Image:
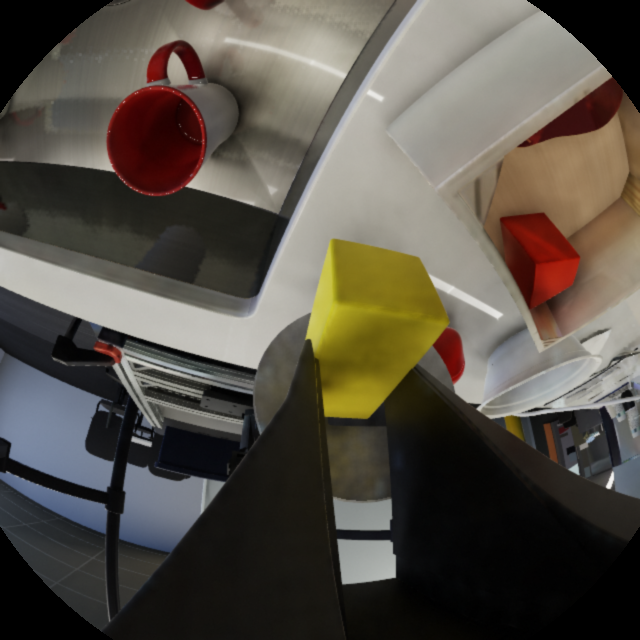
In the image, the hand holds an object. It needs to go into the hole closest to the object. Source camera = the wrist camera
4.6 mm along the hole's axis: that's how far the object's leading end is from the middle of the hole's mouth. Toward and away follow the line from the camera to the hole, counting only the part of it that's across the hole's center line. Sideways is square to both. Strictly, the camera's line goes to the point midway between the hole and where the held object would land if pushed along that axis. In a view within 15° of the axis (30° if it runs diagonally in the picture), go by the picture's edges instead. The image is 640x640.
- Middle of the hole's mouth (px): [364, 391]
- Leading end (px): [333, 386]
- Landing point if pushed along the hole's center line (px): [331, 390]

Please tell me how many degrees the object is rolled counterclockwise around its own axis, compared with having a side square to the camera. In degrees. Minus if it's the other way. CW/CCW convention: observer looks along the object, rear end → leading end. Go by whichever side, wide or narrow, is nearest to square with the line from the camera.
24.0

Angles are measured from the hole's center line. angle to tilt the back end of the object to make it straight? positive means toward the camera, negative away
+7.0°
